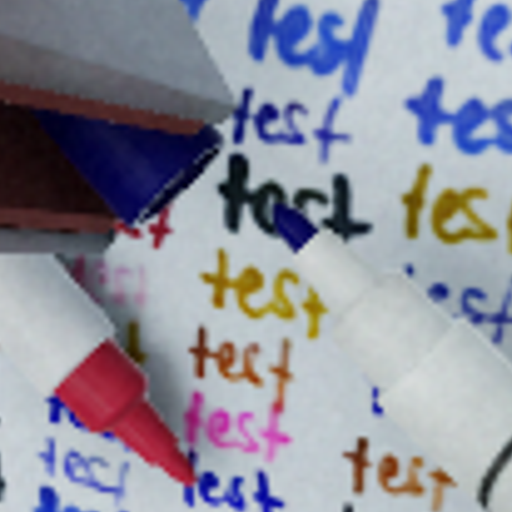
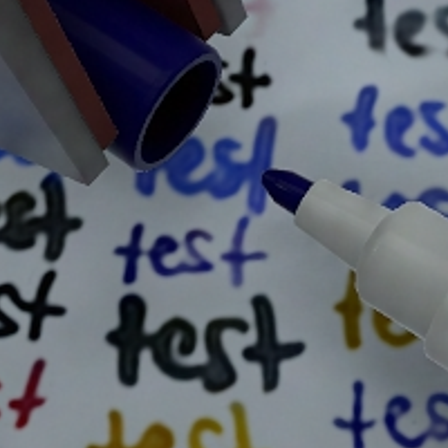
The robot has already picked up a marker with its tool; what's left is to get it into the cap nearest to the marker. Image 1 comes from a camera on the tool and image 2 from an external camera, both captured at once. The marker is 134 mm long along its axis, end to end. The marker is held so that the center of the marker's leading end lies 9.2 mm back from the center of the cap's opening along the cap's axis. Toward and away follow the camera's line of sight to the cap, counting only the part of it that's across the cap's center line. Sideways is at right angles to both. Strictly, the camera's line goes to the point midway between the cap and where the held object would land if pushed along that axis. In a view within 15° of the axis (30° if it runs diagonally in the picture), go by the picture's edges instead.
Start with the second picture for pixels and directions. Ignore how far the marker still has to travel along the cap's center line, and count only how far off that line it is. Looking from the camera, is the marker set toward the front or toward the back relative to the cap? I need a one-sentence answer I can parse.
It is set toward the back.

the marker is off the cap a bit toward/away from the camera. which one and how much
away, 9.3 mm

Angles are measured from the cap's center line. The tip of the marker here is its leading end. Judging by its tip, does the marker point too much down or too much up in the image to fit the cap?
down

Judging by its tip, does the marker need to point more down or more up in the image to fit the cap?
up

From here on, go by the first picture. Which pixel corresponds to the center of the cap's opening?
(179, 185)

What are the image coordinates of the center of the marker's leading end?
(272, 203)

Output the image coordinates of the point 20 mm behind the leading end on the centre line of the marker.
(380, 318)

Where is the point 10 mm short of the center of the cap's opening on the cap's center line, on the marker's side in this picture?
(234, 246)

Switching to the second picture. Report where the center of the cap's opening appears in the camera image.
(179, 112)

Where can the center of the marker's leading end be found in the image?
(261, 173)

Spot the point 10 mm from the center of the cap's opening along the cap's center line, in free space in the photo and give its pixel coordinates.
(250, 160)

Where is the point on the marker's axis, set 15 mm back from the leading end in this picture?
(369, 238)

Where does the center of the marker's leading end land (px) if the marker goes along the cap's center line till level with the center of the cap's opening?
(199, 130)

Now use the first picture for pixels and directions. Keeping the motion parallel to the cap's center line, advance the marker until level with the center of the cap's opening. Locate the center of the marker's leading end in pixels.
(224, 150)

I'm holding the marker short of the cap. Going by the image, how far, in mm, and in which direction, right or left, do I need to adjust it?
7.2 mm, left

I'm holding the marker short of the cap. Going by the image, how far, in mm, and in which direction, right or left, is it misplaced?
7.2 mm, right
